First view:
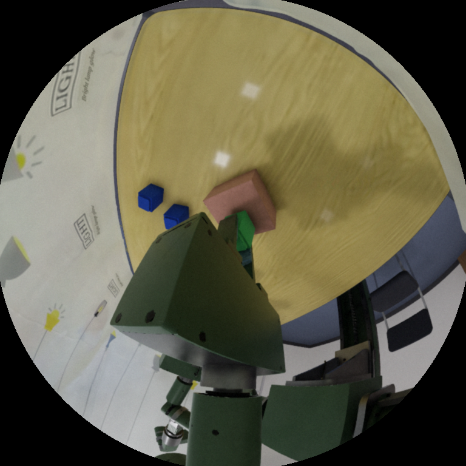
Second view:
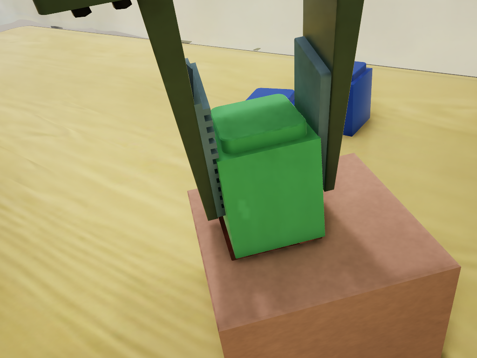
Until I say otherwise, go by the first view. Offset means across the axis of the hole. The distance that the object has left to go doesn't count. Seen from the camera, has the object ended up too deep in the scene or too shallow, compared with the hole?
Too shallow

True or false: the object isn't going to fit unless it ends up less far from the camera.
False
